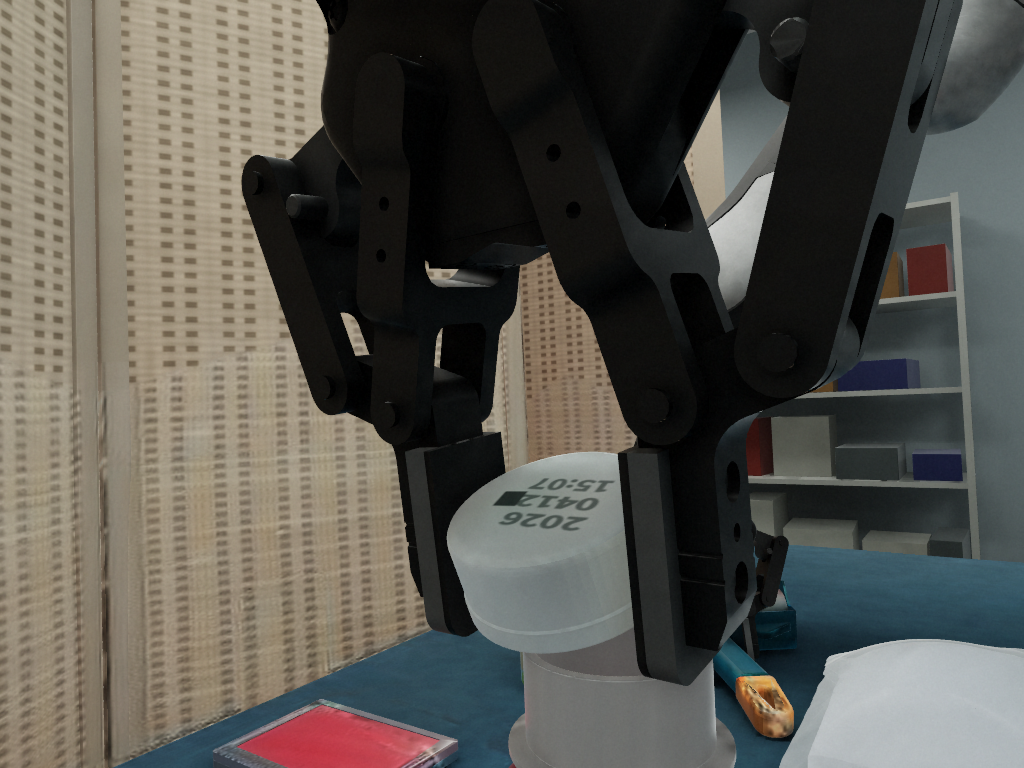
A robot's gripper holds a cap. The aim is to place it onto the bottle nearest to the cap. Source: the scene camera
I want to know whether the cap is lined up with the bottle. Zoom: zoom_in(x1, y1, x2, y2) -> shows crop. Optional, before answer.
zoom_in(340, 348, 760, 768)
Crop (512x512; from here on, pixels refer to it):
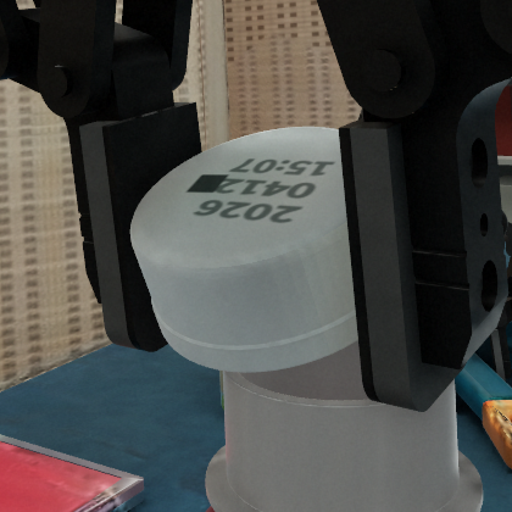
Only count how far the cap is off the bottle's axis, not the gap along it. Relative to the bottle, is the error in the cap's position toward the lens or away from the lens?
Away from the lens
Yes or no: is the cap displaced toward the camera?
No
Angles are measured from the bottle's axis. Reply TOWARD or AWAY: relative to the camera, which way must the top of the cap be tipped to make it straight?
AWAY
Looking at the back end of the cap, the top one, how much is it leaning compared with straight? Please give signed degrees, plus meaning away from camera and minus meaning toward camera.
-21°
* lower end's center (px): (283, 280)
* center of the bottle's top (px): (336, 359)
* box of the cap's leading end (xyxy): [159, 208, 413, 374]
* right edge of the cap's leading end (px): (412, 254)
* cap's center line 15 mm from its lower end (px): (257, 197)
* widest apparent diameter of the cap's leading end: 262 px
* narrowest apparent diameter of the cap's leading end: 152 px
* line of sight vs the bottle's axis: 71 deg
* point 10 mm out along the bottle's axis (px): (333, 292)
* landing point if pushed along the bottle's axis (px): (286, 351)
